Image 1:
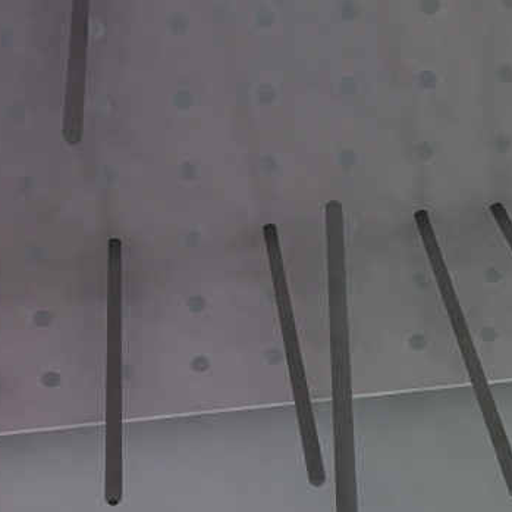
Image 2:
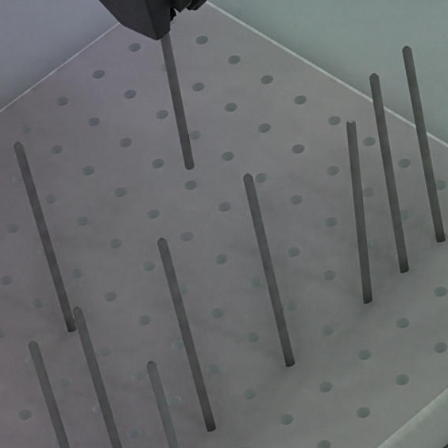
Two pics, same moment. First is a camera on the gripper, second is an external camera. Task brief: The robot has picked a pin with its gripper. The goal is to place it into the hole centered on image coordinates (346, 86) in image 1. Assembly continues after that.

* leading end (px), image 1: (333, 203)
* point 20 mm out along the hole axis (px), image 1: (374, 163)
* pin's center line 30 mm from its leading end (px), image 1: (344, 452)
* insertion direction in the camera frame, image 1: [-0.13, -0.49, 0.86]
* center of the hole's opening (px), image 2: (255, 282)
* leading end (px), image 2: (190, 167)
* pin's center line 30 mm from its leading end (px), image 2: (171, 72)
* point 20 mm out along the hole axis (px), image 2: (238, 205)
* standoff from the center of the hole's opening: 32.7 mm
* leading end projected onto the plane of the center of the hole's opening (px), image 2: (221, 294)
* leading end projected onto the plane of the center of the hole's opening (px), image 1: (295, 68)
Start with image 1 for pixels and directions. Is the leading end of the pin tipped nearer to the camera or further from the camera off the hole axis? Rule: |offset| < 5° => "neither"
nearer
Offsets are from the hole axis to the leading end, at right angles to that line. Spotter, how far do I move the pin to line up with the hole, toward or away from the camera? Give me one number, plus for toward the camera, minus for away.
-4.4 mm
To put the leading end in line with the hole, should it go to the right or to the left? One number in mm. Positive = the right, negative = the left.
5.3
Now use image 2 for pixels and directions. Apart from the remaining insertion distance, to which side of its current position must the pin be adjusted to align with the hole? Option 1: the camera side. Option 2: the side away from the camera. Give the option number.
2
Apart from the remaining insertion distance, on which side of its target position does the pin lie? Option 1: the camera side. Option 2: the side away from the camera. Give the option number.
1
